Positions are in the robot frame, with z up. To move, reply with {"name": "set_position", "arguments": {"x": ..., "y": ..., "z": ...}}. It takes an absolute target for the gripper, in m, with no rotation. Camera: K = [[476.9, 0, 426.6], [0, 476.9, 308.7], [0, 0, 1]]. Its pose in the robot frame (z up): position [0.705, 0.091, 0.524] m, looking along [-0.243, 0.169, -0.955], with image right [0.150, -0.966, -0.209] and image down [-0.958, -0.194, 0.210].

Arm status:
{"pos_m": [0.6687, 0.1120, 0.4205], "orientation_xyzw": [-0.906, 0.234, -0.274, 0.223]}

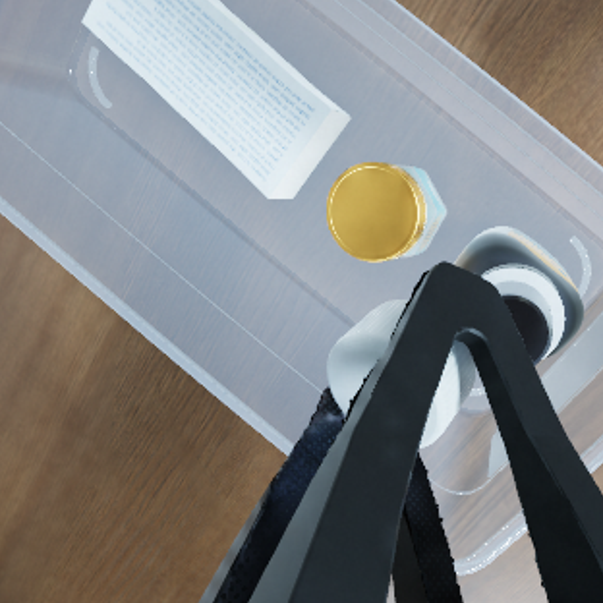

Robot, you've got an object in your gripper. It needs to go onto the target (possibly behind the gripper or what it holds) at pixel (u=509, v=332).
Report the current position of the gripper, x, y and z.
[0.6687, 0.1120, 0.4205]
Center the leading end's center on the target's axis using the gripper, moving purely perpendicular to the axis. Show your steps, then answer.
Now at [0.6687, 0.1120, 0.4205]
Move by [0.0055, -0.0199, 0.0000]
x: 0.6687 + 0.0055 = 0.6742
y: 0.1120 - 0.0199 = 0.0921
z: 0.4205 + 0.0000 = 0.4205
=> {"name": "set_position", "arguments": {"x": 0.6742, "y": 0.0921, "z": 0.4205}}
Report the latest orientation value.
[-0.906, 0.234, -0.274, 0.223]
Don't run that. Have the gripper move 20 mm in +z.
{"name": "set_position", "arguments": {"x": 0.6687, "y": 0.1120, "z": 0.4405}}
